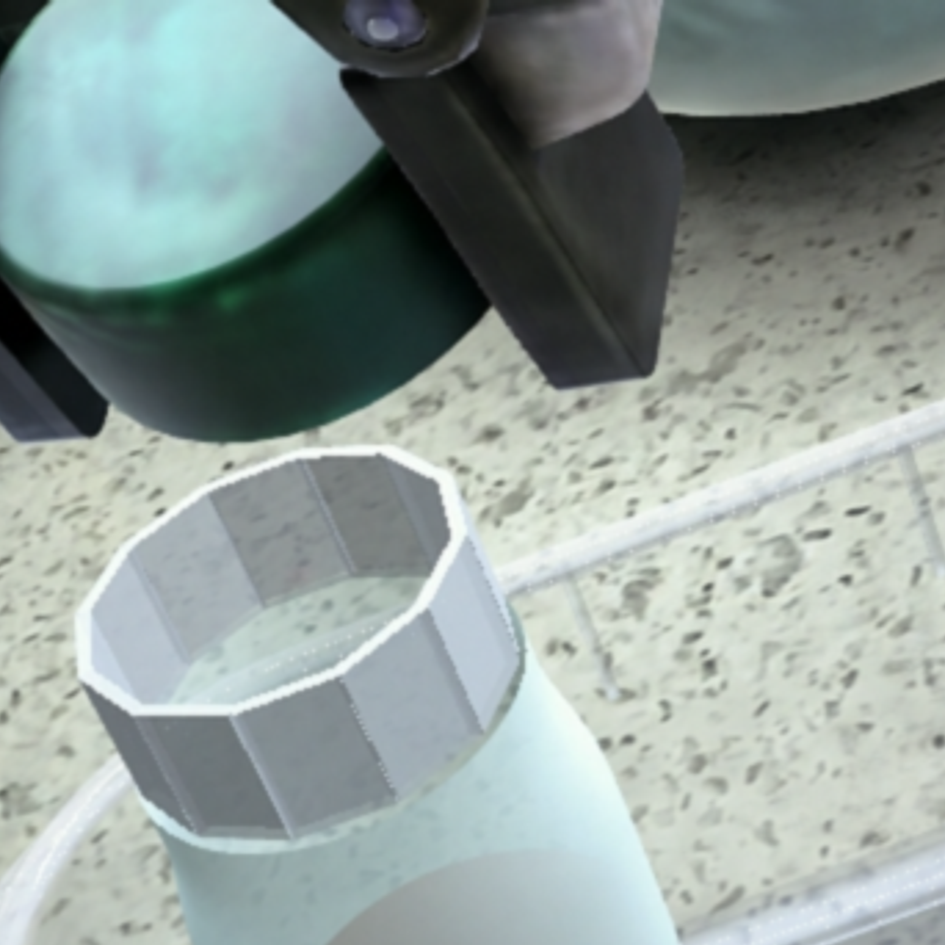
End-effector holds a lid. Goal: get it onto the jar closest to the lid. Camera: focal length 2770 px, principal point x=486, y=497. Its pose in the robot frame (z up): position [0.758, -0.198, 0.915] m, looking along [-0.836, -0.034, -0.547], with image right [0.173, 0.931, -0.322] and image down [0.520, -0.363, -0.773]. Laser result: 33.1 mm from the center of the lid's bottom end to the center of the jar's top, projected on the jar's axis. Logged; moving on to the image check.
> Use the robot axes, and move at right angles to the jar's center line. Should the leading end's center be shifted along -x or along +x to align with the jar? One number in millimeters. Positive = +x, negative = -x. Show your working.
Move right ≈ -15.1 mm, along [-0.10, 0.99, 0.00]
Move farther from the camera ≈ 8.4 mm, along [-0.99, -0.10, 0.00]
x: -15.1 × -0.1 + 8.4 × -0.99 = -6.8 mm
Final answer: -6.8
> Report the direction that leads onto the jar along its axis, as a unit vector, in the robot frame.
[0.00, 0.00, -1.00]
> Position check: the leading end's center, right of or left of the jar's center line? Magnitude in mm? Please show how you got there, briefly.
Leading end at x=311, y=220, jar at x=267, y=574
Gap along the axis ≈ 33.1 mm
Pushed straight on, it lands at x=453, y=549
Its miss has a component of 179.6 px right
Scale that way ≈ 11.87 px/mm
Offset = 179.6 / 11.87 = 15.1 mm
Final answer: 15.1 mm right
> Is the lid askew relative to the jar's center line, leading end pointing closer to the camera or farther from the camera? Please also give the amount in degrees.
15° farther
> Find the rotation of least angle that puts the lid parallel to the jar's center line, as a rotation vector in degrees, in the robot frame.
[-8, -16, 0]
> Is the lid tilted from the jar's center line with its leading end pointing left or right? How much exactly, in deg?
10° right
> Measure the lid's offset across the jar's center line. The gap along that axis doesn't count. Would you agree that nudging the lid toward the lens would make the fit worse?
Yes
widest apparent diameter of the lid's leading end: 541 px
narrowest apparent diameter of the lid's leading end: 361 px
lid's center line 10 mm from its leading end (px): x=252, y=137
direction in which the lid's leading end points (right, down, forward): [0.39, 0.54, 0.74]
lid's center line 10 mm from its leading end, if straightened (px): x=264, y=109
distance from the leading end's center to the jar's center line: 17.3 mm
